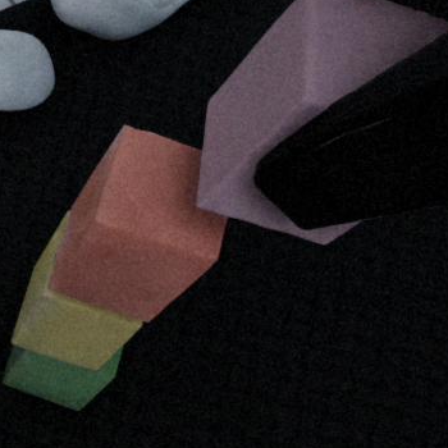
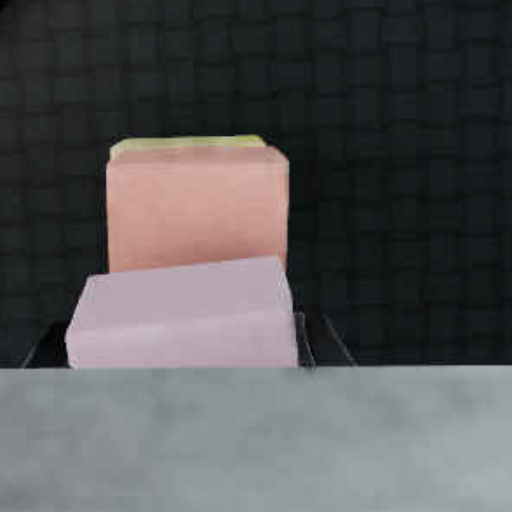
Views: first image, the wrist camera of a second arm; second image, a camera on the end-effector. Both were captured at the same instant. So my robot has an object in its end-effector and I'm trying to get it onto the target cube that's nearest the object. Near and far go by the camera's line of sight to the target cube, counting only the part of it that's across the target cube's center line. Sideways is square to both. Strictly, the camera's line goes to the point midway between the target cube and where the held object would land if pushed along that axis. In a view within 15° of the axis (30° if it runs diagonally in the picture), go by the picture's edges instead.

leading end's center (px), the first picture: (264, 171)
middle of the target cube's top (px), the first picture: (169, 188)
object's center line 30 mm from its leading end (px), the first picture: (371, 73)
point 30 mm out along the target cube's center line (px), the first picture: (239, 102)
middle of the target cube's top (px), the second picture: (197, 251)
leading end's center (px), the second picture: (193, 355)
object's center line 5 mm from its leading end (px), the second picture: (193, 365)
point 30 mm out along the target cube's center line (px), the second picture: (194, 282)
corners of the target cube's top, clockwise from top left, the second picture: (104, 162), (288, 157), (289, 339), (111, 341)
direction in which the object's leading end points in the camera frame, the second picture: [0.06, -0.25, 0.97]
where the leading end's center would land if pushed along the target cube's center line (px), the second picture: (194, 335)
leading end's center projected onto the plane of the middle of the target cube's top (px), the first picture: (227, 209)
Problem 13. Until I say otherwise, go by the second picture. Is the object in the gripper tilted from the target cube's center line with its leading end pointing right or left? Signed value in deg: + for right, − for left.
-1
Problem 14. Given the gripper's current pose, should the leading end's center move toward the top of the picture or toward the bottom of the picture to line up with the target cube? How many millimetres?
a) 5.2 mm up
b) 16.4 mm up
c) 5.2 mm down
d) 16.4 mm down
b
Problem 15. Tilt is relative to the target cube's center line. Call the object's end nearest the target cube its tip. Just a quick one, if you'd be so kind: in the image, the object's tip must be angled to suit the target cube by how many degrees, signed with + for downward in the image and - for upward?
+4°
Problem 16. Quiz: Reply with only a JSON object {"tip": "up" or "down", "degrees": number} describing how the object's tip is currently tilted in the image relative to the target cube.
{"tip": "up", "degrees": 4}
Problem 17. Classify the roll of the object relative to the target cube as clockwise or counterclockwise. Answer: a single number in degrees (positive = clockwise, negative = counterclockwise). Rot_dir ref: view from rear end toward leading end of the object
-5
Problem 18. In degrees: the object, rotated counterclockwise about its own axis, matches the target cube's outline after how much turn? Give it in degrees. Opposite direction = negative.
-5
